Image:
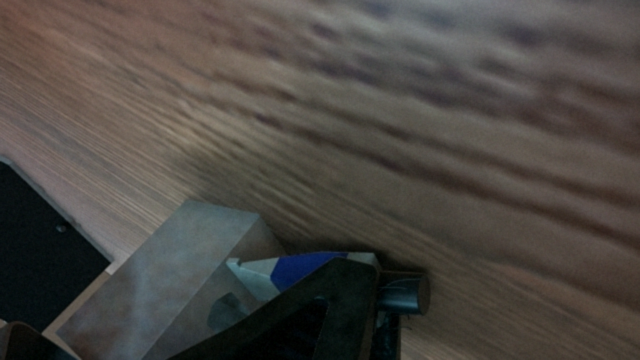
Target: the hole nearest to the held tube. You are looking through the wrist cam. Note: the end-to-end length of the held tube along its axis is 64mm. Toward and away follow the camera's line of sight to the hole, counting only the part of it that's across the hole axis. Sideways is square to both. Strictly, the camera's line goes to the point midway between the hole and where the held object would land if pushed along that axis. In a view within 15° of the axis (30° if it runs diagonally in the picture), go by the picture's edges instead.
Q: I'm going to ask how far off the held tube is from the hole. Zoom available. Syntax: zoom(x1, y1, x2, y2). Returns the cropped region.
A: zoom(210, 40, 530, 360)
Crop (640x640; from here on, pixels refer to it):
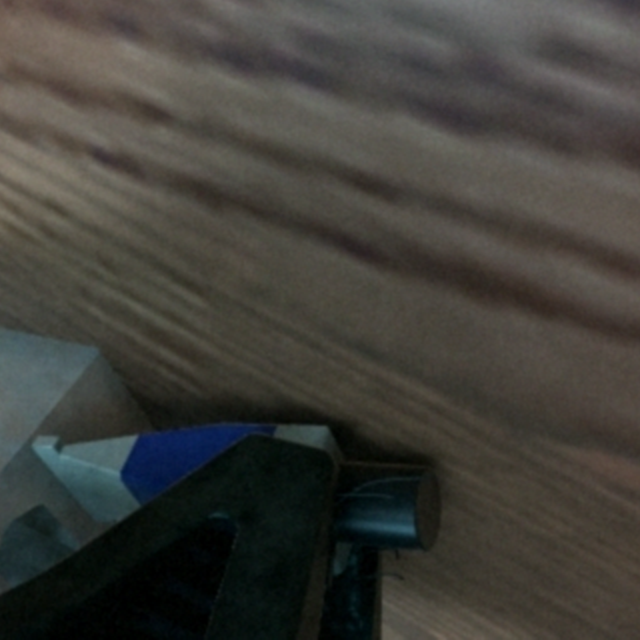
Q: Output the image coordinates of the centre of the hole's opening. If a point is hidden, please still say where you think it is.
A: (44, 562)
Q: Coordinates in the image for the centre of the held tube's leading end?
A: (67, 480)
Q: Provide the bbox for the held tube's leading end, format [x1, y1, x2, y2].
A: [30, 434, 100, 521]
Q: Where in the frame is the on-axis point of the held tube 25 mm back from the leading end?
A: (185, 489)
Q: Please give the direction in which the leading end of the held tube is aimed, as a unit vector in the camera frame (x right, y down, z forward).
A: [-0.85, 0.07, 0.53]
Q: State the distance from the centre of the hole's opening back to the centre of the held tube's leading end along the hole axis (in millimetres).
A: 2.3
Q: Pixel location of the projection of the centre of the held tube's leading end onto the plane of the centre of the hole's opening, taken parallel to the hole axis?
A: (58, 476)
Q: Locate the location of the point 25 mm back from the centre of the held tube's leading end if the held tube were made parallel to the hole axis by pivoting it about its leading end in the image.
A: (169, 519)
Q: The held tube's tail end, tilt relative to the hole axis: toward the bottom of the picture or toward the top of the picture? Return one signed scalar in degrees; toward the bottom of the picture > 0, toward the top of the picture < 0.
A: -12
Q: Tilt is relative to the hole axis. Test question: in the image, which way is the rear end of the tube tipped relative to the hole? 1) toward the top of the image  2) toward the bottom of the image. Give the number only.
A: 1
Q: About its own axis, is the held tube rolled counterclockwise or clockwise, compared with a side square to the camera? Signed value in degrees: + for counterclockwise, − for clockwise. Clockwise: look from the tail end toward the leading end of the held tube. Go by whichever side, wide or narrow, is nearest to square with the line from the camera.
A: -32
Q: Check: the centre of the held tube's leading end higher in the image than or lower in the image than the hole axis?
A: Higher
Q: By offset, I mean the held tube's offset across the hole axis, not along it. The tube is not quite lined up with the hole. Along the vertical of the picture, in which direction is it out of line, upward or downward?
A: Upward
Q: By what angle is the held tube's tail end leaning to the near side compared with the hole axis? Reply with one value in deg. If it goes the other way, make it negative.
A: -4
